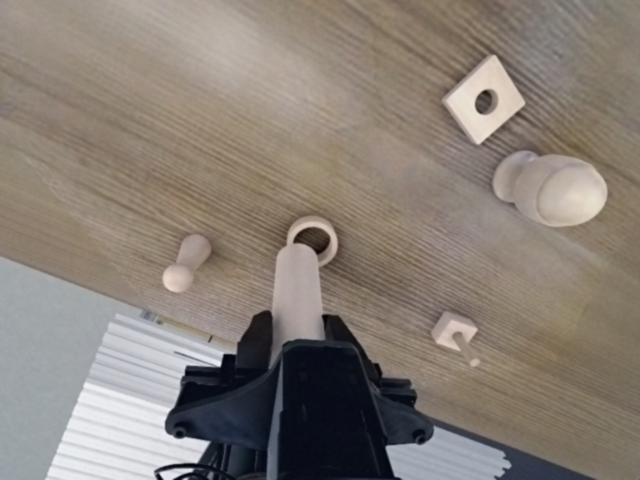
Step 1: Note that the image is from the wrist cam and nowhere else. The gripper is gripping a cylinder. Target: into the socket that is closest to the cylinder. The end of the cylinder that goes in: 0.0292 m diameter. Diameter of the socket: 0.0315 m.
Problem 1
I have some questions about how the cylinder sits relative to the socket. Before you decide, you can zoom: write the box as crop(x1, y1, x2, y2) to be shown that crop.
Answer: crop(220, 170, 390, 340)
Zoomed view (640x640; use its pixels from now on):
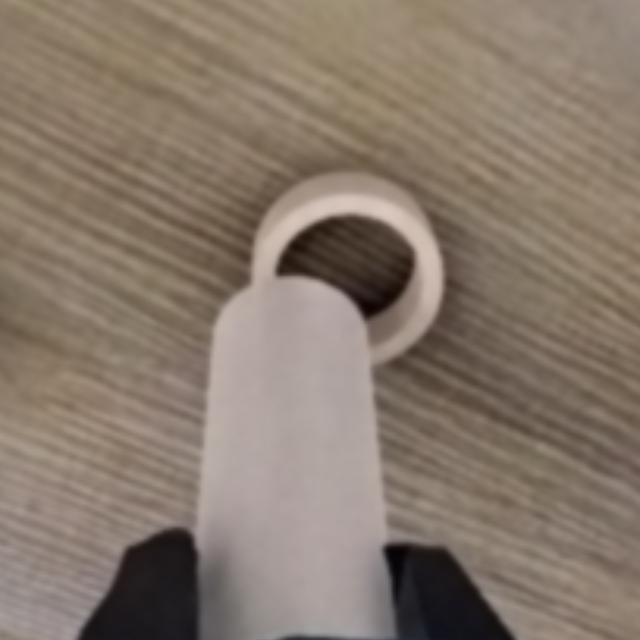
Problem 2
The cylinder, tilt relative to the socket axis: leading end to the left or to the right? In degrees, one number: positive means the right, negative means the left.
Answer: +2
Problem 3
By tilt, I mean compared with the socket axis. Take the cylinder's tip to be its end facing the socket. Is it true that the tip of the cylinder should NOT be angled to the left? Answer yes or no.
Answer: no
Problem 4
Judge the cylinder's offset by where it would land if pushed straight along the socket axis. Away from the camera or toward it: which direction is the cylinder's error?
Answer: Toward the camera.
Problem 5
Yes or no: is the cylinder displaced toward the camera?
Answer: Yes
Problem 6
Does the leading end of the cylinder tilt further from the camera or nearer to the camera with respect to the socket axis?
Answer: Nearer
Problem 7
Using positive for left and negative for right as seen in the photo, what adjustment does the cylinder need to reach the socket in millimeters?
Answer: -13 mm
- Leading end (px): (290, 341)
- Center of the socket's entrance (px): (348, 285)
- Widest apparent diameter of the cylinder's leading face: 154 px
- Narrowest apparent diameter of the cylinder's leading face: 127 px
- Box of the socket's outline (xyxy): [274, 215, 422, 351]
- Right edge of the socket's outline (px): (423, 277)
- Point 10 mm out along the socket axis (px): (351, 304)
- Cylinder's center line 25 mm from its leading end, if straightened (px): (293, 405)
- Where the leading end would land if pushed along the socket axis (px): (287, 278)
